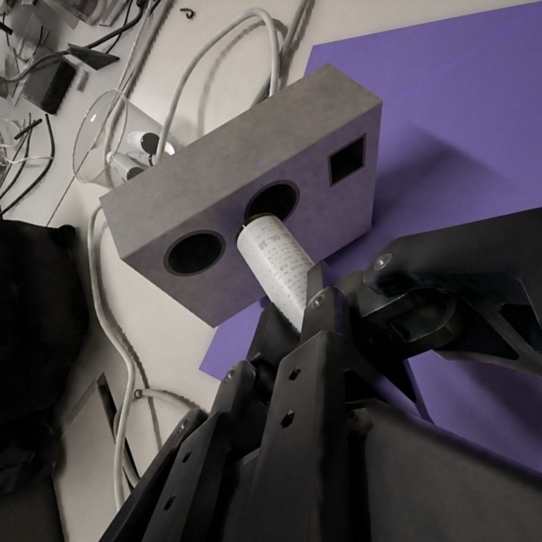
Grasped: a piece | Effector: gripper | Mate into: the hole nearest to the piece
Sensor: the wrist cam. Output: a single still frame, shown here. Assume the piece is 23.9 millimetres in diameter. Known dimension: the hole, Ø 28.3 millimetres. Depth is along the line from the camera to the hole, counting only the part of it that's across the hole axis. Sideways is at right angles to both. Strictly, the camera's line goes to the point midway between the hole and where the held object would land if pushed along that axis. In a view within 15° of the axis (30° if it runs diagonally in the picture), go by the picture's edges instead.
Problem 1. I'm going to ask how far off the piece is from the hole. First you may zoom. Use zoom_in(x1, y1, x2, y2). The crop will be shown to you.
zoom_in(150, 150, 320, 320)
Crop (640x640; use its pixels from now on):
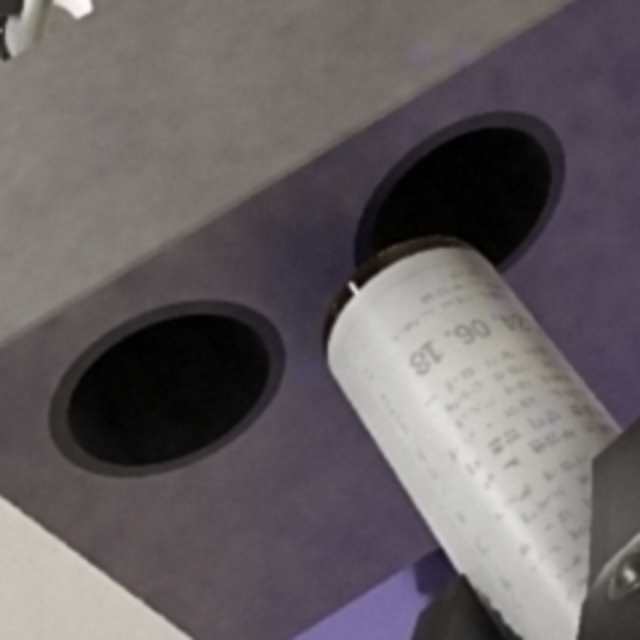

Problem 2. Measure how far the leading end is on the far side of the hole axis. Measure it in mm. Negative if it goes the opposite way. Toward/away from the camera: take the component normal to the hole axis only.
-8.5

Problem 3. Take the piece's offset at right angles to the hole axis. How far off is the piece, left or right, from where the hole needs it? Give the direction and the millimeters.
13.4 mm left

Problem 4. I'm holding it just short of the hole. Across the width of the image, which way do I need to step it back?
To the right.

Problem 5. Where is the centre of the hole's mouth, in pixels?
(462, 215)

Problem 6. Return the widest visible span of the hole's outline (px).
209 px

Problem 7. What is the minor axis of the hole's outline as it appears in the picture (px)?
131 px

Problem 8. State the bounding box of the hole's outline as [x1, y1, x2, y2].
[370, 127, 551, 295]

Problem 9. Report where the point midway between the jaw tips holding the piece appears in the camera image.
(597, 573)

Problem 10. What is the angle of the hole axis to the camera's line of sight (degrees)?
51°

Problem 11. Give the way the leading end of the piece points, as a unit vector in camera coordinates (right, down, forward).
[-0.48, -0.71, 0.51]

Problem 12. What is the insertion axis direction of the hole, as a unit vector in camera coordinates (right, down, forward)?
[-0.48, -0.72, 0.49]
